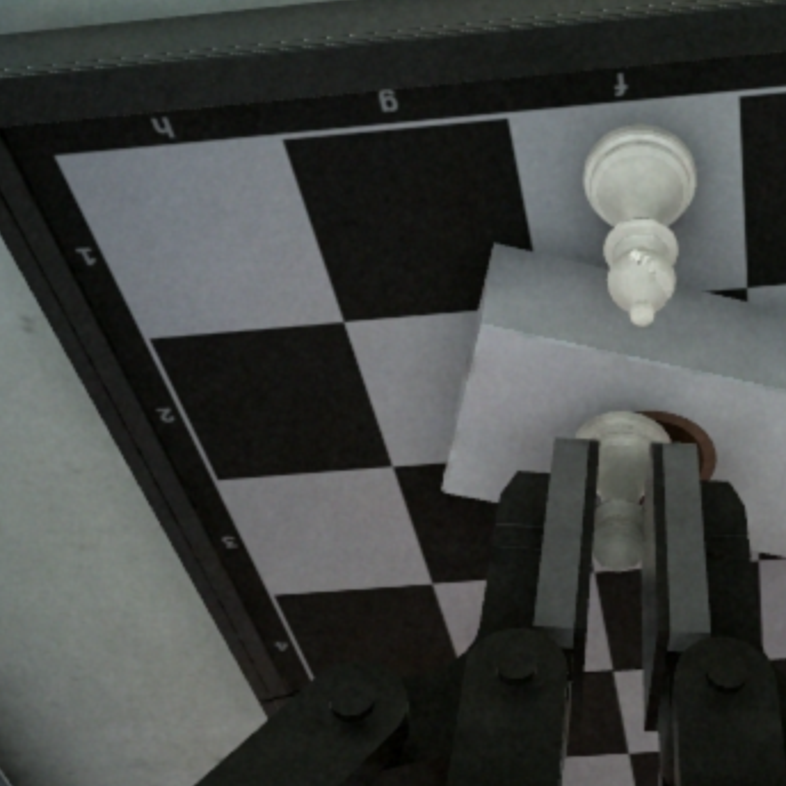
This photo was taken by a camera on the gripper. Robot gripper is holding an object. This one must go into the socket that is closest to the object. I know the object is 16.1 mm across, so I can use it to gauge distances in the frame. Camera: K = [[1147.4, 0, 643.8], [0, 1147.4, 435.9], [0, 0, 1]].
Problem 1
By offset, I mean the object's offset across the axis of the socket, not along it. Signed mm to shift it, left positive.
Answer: -4.6 mm

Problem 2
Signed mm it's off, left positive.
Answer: 4.6 mm

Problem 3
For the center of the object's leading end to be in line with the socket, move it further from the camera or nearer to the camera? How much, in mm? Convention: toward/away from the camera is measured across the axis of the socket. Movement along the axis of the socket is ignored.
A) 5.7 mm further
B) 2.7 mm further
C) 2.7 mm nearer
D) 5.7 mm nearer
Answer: A

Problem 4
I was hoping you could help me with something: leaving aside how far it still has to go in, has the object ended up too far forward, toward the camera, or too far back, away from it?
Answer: forward

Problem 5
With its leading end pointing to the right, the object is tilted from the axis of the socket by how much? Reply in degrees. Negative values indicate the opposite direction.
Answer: 1.2

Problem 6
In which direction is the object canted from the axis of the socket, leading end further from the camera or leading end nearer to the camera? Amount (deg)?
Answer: further, 0.5°

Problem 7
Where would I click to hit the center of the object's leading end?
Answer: (622, 446)

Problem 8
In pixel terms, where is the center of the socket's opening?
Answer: (650, 460)

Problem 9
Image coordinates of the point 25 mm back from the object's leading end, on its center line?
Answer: (618, 560)

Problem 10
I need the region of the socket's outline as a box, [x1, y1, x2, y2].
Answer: [596, 420, 703, 498]

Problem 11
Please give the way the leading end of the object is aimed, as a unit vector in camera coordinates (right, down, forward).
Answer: [0.01, -0.67, 0.75]

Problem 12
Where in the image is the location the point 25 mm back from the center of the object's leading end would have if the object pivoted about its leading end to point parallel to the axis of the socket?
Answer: (621, 561)

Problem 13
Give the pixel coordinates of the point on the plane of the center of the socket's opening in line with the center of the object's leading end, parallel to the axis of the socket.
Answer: (622, 436)
